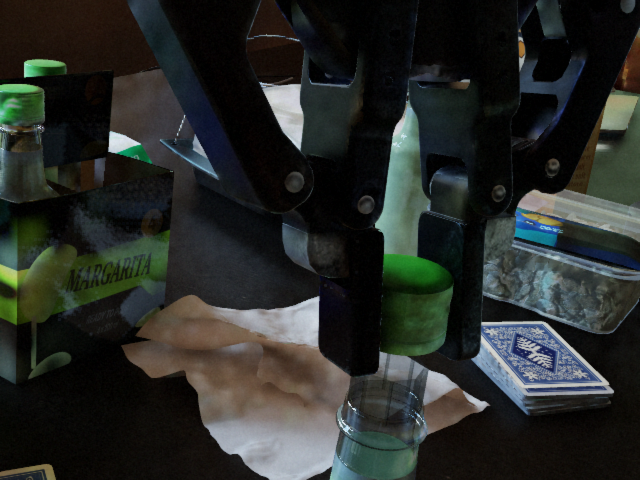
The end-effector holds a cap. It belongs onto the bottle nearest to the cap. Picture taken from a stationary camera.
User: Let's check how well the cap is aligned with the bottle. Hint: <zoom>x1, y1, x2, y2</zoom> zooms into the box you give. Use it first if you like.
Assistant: <zoom>280, 250, 460, 430</zoom>
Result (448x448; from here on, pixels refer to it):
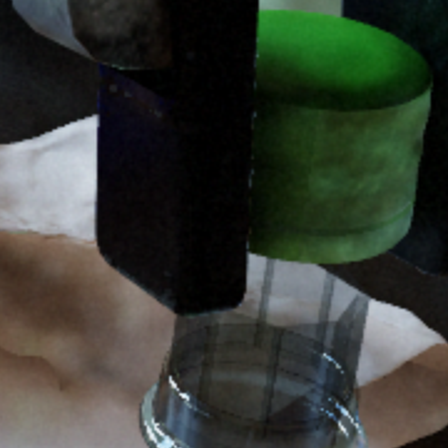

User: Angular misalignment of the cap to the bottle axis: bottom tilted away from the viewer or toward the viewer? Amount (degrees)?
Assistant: away, 1°

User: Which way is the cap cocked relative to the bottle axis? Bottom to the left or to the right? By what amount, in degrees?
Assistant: right, 1°

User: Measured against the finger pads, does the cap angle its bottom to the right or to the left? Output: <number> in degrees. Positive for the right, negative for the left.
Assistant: 0
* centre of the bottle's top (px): [276, 284]
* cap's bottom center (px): [290, 205]
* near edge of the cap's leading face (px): [281, 261]
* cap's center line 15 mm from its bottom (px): [309, 78]
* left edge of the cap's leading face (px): [172, 186]
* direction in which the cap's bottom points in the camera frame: [-0.10, 0.93, 0.36]
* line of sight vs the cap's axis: 63°
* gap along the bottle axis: 9.8 mm
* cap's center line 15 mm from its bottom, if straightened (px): [311, 78]
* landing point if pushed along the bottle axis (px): [277, 284]
